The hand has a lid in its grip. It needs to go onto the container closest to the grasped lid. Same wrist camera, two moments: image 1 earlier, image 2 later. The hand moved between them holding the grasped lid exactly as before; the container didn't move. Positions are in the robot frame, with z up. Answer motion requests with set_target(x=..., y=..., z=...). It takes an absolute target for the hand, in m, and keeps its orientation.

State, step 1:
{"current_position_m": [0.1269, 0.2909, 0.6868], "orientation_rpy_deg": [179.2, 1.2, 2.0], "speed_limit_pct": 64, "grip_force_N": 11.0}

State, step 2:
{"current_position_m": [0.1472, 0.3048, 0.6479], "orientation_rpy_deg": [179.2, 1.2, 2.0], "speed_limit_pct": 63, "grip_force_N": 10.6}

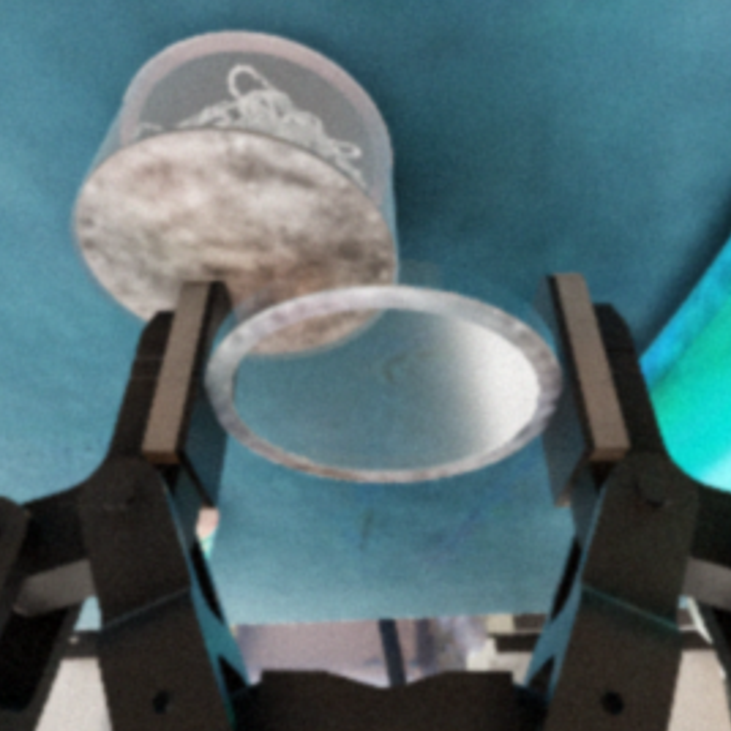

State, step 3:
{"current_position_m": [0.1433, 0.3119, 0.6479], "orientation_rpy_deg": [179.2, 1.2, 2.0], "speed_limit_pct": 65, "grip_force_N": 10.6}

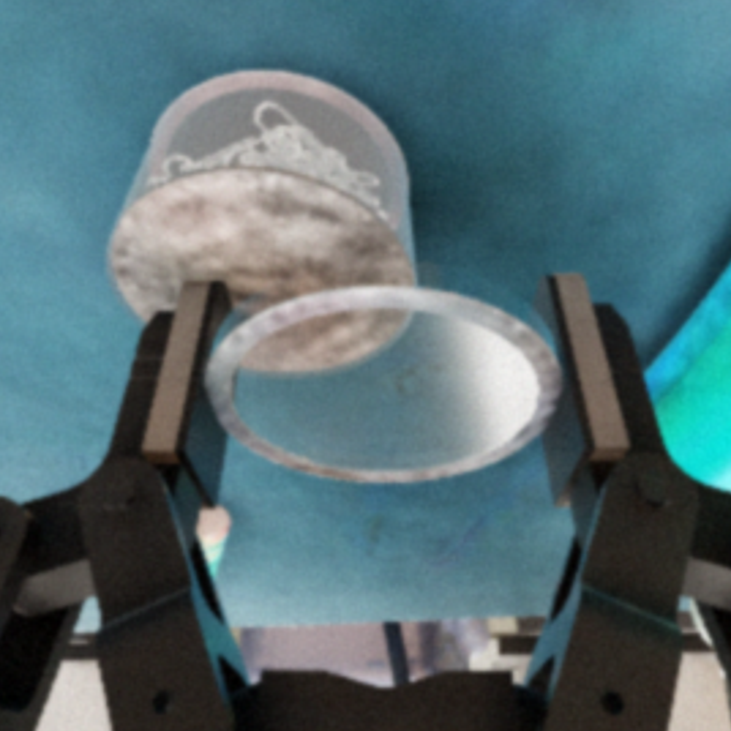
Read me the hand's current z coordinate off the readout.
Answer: 0.6479

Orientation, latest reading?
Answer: [179.2, 1.2, 2.0]

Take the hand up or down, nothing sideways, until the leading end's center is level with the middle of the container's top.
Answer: set_target(x=0.1433, y=0.3119, z=0.6296)

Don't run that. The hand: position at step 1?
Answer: [0.1269, 0.2909, 0.6868]
